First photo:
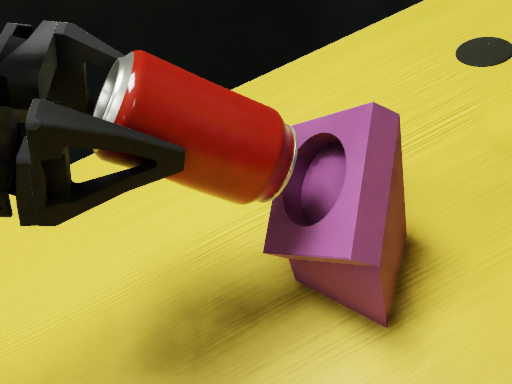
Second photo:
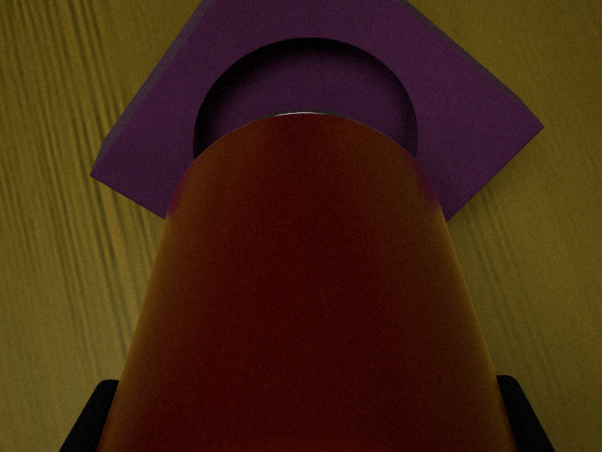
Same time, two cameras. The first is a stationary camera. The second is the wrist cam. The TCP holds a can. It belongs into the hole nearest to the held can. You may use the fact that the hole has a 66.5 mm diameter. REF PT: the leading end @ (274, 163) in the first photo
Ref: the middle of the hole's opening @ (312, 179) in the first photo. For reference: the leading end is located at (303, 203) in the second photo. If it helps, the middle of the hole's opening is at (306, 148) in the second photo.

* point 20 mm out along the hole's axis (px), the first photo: (289, 171)
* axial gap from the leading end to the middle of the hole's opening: 30.8 mm
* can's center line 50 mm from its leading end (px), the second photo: (304, 333)
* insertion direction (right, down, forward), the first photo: [0.83, 0.25, 0.51]
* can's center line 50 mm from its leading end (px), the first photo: (207, 138)
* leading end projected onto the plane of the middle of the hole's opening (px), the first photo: (310, 176)
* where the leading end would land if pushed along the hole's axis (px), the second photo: (296, 150)

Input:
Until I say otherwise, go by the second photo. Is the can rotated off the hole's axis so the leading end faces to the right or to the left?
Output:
right

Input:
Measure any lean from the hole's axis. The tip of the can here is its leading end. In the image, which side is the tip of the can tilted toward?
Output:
Right
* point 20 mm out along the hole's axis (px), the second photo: (312, 181)

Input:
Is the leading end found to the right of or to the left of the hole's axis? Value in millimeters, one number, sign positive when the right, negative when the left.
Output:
-3.1

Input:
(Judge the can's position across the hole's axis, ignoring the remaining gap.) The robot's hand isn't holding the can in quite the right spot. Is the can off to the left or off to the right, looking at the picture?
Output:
It's off to the left.
